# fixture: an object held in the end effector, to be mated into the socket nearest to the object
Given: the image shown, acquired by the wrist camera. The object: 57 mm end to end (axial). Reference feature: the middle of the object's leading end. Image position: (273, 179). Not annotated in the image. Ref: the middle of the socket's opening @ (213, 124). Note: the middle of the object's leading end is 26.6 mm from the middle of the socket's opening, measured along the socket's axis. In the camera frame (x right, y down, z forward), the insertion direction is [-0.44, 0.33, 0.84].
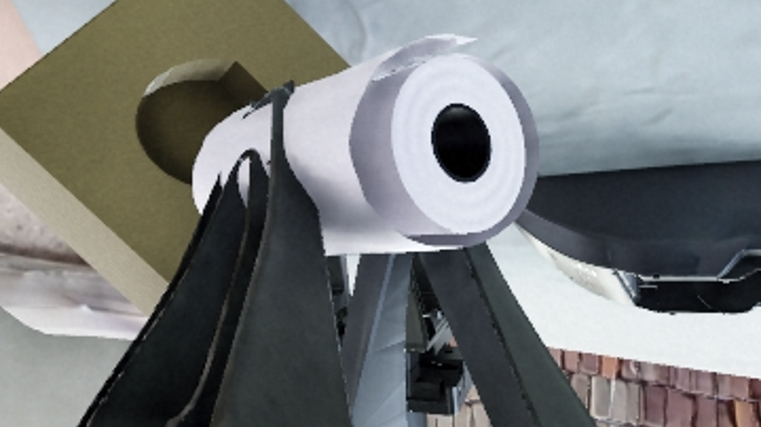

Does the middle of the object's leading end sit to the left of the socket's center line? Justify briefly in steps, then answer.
Leading end at (273, 179), socket at (213, 124)
Gap along the axis ≈ 26.6 mm
Pushed straight in, it lands at (230, 207)
Its miss has a component of 20.4 px right
Scale that way ≈ 3.71 px/mm
Offset = 20.4 / 3.71 = 5.5 mm
Final answer: no

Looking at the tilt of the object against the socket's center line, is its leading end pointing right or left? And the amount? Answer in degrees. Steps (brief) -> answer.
Leading end at (273, 179)
50 mm back along its center line: (423, 147)
If it were straight, that would be at (403, 97)
The difference has a component of 20.5 px right
At about 5.35 px/mm, that's 20.5 / 5.35 = 3.8 mm
Its rear end leans asin(3.8 / 50) = 4° that way, so its leading end points left
Final answer: left, 4°

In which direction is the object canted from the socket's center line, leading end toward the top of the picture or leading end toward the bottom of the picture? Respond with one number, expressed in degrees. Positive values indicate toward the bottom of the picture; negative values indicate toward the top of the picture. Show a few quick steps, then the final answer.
Leading end at (273, 179)
50 mm back along its center line: (423, 147)
If it were straight, that would be at (403, 97)
The difference has a component of 44.9 px toward the bottom of the picture
At about 5.91 px/mm, that's 44.9 / 5.91 = 7.6 mm
Its rear end leans asin(7.6 / 50) = 9° that way, so its leading end points toward the top of the picture
Final answer: -9

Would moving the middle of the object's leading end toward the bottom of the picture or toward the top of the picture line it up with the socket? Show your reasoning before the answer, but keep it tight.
Leading end at (273, 179), socket at (213, 124)
Gap along the axis ≈ 26.6 mm
Pushed straight in, it lands at (230, 207)
Its miss has a component of 80.1 px toward the bottom of the picture
Scale that way ≈ 3.71 px/mm
Offset = 80.1 / 3.71 = 21.6 mm
Final answer: up
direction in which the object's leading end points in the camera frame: [-0.50, 0.17, 0.85]
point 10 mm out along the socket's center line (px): (227, 110)
